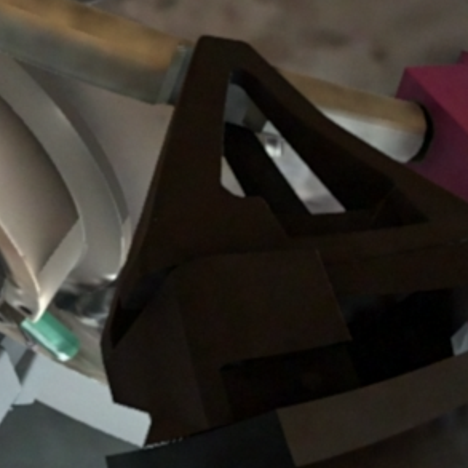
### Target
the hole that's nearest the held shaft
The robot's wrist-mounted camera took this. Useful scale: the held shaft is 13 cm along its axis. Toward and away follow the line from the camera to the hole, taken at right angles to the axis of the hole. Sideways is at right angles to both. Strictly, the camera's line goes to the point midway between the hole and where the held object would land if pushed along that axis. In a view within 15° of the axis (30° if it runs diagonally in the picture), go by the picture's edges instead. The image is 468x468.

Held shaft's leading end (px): (409, 133)
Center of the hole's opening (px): (414, 131)
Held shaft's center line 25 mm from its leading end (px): (342, 118)
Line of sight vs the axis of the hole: 54 deg
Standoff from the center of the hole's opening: 4 mm
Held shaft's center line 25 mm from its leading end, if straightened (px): (340, 140)
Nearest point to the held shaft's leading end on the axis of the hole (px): (405, 133)
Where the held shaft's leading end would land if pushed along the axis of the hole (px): (418, 132)

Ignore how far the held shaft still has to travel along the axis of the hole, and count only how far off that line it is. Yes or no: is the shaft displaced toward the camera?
Yes

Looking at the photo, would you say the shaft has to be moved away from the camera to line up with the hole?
Yes

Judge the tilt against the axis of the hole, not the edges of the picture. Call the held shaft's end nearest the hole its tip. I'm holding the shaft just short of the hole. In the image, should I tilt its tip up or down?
Up
